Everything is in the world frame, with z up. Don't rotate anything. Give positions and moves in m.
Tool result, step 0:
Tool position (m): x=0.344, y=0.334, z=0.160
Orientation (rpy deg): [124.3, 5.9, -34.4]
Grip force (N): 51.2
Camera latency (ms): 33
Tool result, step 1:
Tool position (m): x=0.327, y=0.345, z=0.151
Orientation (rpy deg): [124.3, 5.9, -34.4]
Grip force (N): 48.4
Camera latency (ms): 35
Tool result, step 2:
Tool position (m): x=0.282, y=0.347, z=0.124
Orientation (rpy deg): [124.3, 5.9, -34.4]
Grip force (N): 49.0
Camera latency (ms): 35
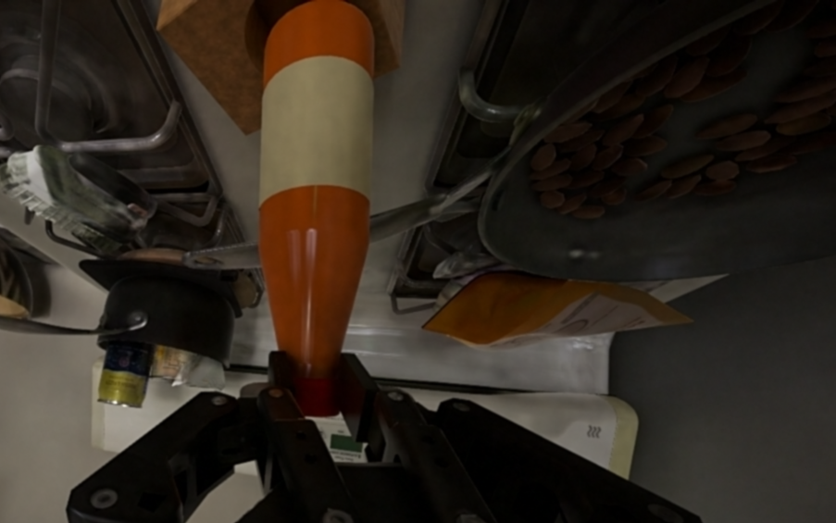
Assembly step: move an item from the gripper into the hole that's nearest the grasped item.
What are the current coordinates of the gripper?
x=0.282, y=0.347, z=0.124
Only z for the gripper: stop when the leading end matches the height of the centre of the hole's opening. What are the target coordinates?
x=0.282, y=0.347, z=0.120
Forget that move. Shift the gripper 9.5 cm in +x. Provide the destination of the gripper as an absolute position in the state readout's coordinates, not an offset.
x=0.377, y=0.347, z=0.124
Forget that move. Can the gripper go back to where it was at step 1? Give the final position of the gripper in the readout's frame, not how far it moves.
x=0.327, y=0.345, z=0.151
